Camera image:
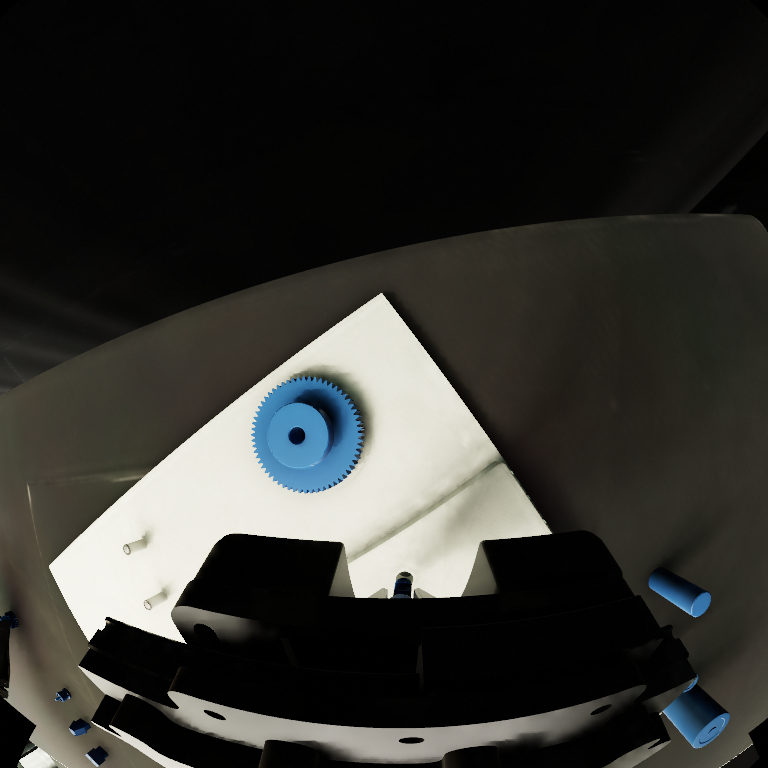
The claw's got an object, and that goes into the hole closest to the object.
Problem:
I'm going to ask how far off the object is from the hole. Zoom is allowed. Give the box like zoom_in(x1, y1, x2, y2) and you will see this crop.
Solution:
zoom_in(350, 520, 450, 620)
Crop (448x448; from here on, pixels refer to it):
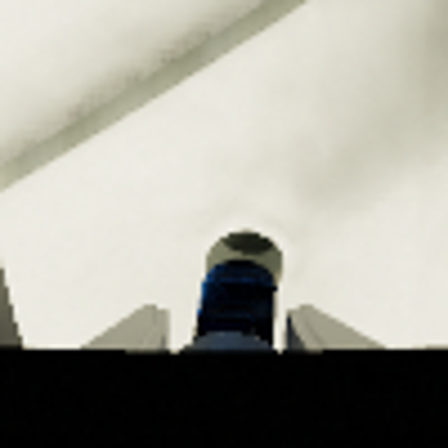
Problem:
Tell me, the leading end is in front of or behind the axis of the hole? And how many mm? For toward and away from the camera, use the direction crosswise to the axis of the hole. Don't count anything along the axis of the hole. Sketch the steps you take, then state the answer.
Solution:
Leading end at (239, 289), hole at (245, 265)
Gap along the axis ≈ 12.1 mm
Pushed straight in, it lands at (245, 247)
Its miss has a component of 17.7 px toward the viewer
Scale that way ≈ 7.74 px/mm
Offset = 17.7 / 7.74 = 2.3 mm
Final answer: In front, 2.3 mm
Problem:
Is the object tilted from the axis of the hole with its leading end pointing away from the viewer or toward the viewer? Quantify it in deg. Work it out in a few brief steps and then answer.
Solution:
If it were straight, the object would be seen about 24° from end-on
It's seen about 28° from end-on
Its tail end leans 28 - 24 = 4° away from the viewer, so its leading end points toward the viewer
Final answer: Toward, 4 degrees
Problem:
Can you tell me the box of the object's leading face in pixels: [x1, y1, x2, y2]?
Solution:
[201, 256, 277, 320]
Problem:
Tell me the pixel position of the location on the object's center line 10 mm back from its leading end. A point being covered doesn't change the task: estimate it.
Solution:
(234, 333)
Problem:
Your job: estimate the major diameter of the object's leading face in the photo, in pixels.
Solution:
76 px
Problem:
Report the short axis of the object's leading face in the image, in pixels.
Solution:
63 px
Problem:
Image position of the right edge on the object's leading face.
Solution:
(277, 293)
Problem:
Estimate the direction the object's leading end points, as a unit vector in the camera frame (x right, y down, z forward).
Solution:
[0.10, 0.05, 0.99]
